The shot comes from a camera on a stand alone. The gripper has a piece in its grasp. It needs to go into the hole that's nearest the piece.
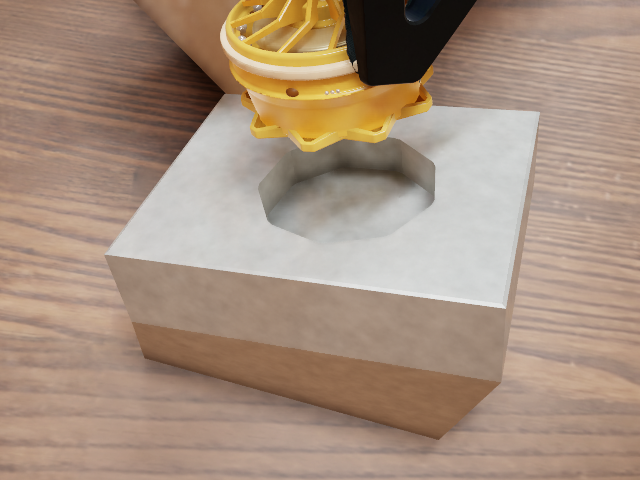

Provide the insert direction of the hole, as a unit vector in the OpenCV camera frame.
[0.12, 0.75, 0.65]
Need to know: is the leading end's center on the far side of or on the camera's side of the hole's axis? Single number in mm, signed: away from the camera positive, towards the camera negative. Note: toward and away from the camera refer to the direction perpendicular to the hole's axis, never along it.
-0.3
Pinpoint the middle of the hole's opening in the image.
(347,184)
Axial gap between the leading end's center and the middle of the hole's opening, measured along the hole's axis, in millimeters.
28.6 mm
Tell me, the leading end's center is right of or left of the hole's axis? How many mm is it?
0.3 mm right
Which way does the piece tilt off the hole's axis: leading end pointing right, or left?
right
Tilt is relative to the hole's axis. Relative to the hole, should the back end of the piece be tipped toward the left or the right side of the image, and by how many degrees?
Toward the right side, 2 degrees
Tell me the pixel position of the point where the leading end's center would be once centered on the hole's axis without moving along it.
(336,95)
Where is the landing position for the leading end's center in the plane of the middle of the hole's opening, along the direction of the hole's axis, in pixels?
(348,184)
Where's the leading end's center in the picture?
(338,96)
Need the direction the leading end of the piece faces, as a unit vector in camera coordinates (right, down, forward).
[0.16, 0.73, 0.67]
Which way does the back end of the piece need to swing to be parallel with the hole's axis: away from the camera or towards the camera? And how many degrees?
2° away
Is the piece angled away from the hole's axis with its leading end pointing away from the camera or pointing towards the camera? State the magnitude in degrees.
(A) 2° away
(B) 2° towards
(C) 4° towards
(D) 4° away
A
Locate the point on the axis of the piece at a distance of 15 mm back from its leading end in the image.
(329,44)
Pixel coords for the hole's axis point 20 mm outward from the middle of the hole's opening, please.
(340,124)
